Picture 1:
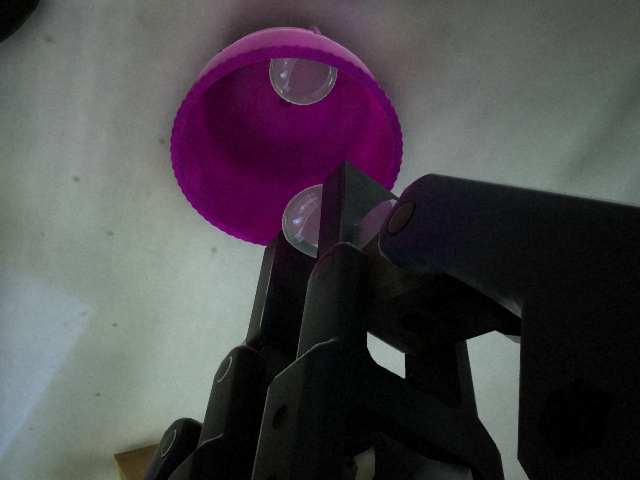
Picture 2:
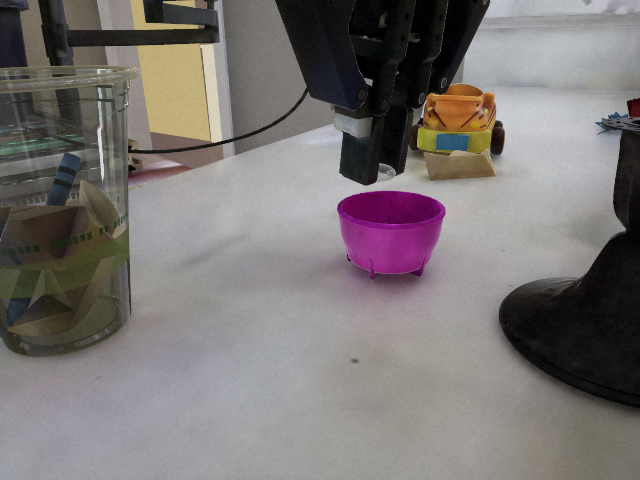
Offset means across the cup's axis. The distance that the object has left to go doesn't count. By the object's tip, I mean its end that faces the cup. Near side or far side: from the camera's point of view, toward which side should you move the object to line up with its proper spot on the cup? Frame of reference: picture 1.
Near side

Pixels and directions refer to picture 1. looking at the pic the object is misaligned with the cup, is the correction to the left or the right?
to the left

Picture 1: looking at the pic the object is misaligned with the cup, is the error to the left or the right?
to the right
